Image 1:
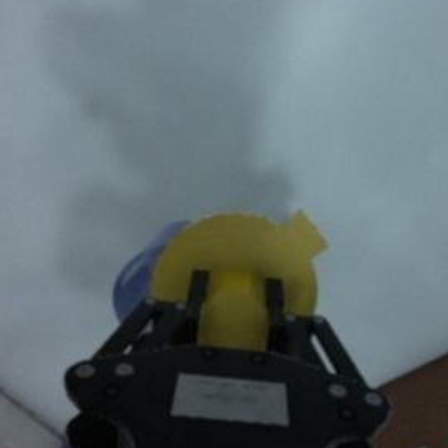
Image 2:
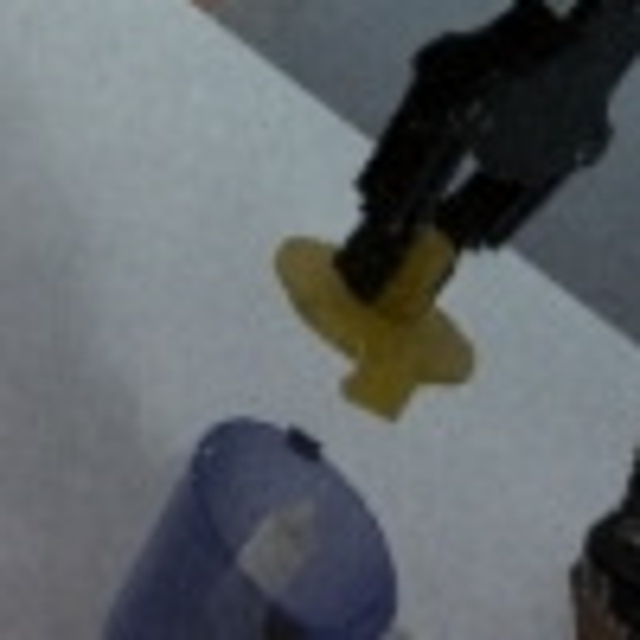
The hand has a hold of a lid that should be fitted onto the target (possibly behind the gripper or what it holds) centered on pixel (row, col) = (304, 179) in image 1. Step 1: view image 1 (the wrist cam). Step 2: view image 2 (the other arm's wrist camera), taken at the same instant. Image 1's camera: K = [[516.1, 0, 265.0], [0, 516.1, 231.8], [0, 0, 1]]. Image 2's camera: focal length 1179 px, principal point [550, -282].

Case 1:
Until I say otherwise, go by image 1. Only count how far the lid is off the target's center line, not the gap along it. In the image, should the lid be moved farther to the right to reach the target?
No
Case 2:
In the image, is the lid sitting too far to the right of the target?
Yes
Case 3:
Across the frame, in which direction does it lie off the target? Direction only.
right
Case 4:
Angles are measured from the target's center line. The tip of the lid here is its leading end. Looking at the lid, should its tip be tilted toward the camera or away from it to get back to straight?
toward
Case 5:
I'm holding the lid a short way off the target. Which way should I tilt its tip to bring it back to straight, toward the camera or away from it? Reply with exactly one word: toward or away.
toward
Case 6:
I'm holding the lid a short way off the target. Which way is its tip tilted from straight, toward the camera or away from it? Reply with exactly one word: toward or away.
away
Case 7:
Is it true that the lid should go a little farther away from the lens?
Yes
